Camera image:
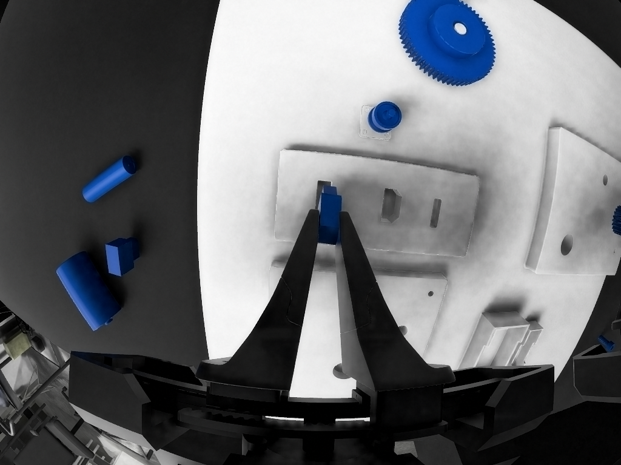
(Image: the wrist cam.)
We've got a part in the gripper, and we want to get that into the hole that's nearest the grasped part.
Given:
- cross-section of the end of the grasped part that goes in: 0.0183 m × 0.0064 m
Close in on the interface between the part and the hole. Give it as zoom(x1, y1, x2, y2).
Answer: zoom(290, 160, 390, 260)
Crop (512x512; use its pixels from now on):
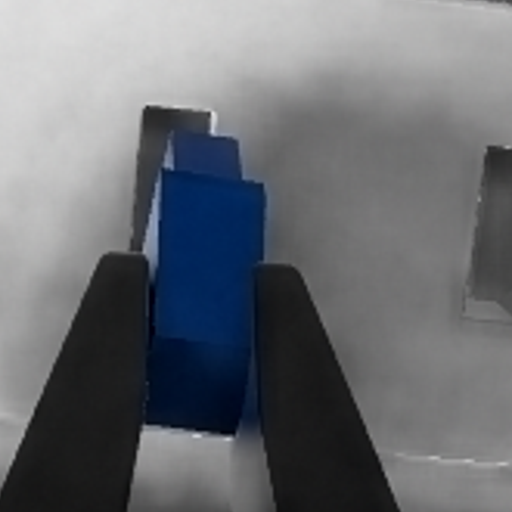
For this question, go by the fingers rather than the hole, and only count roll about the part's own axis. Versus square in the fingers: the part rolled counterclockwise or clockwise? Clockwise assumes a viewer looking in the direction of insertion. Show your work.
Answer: Across its leading end, its midline runs from (154, 208) to (219, 218)
Square in the fingers, that would run from (154, 211) to (219, 215)
So it's rolled about 6° clockwise
Final answer: Clockwise
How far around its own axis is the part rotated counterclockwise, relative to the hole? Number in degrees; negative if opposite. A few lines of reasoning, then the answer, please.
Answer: Across its leading end, its midline runs from (154, 208) to (219, 218)
Matched to the hole, that would run from (154, 210) to (219, 216)
So it's rolled about 4° clockwise
Final answer: -4
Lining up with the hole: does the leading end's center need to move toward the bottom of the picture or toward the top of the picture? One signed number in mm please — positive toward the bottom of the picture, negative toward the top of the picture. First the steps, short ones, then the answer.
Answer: Leading end at (186, 213), hole at (170, 201)
Gap along the axis ≈ 7.7 mm
Pushed straight in, it lands at (185, 202)
Its miss has a component of 0.4 px toward the bottom of the picture
Scale that way ≈ 9.57 px/mm
Offset = 0.4 / 9.57 = 0.0 mm
Final answer: 0.0
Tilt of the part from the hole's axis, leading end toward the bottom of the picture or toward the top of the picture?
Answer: Up
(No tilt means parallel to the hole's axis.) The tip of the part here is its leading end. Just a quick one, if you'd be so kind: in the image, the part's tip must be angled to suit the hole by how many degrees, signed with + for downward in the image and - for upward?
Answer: +25°
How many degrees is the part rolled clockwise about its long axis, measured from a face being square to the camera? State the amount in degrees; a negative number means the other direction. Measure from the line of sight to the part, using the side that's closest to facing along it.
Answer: +13
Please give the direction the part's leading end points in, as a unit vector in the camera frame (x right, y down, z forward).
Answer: [0.02, -0.64, 0.77]
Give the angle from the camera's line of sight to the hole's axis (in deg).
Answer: 8°
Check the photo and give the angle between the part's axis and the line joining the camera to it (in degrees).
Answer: 33°
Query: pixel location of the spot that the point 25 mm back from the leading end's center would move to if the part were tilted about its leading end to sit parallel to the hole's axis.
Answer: (193, 259)
